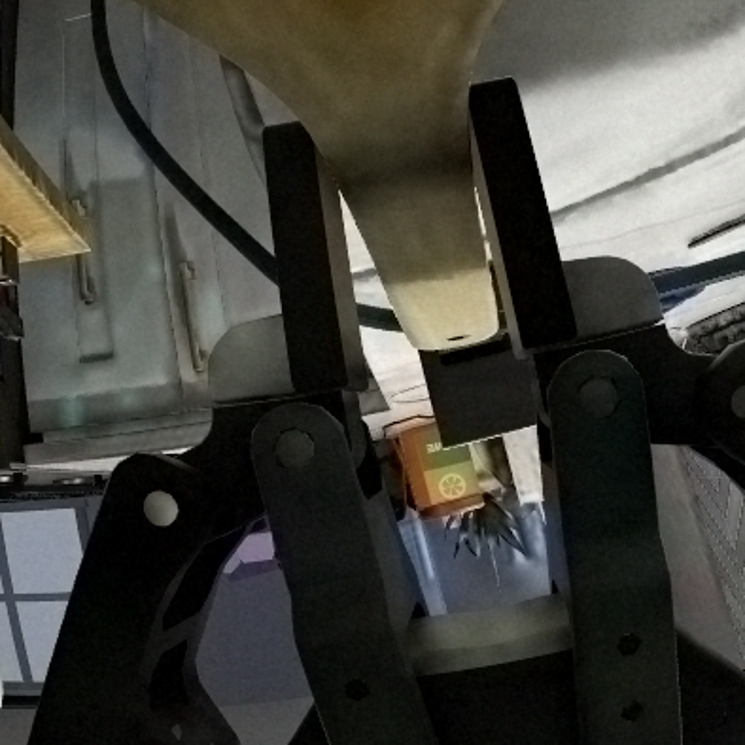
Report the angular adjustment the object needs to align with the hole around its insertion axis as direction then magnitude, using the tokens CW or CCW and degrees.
CCW 3
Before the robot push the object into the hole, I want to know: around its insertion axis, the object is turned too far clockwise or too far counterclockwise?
Too far clockwise
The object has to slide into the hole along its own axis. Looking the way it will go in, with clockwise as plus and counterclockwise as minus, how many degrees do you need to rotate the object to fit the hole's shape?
-3°
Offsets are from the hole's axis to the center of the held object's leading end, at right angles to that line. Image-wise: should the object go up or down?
Up
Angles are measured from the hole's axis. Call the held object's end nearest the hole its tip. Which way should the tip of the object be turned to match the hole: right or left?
Left
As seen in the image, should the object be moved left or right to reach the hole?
Right
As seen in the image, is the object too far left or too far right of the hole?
Too far left
